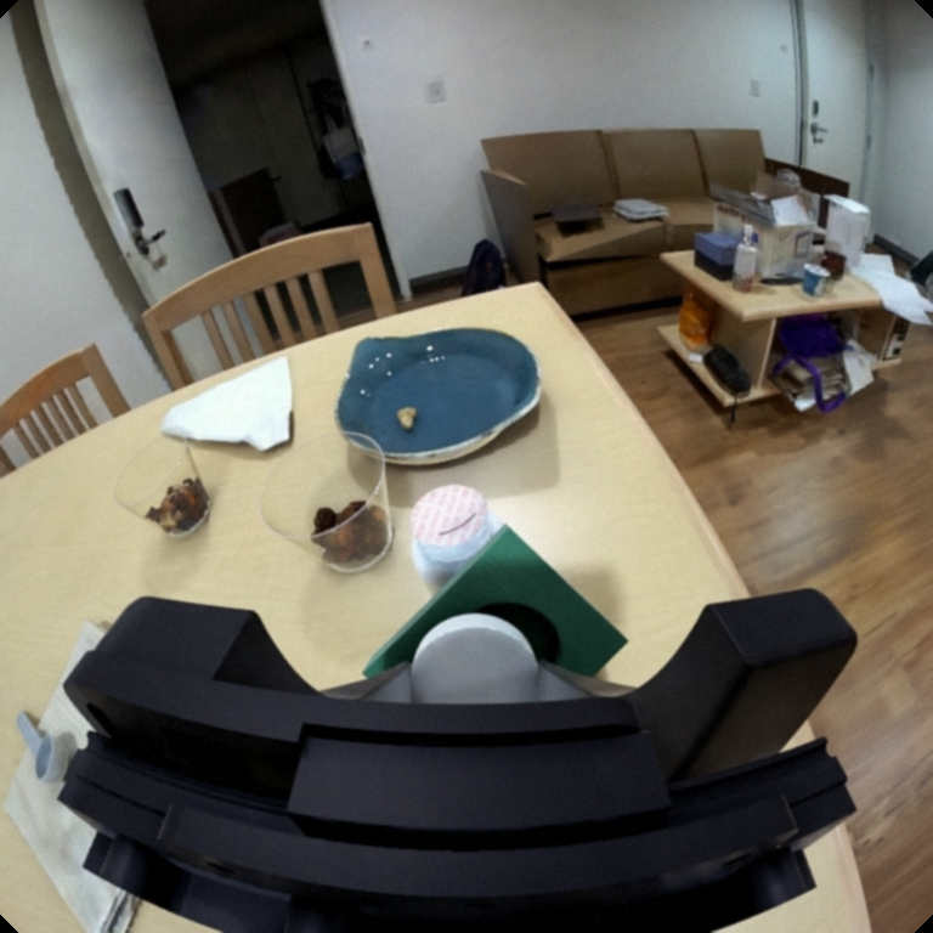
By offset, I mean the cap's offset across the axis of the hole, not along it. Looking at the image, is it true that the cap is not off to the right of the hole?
Yes
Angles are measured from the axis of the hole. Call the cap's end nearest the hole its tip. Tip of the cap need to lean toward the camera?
Yes
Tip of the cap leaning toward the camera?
No
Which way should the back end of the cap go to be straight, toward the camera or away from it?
Away from the camera, by 3°.
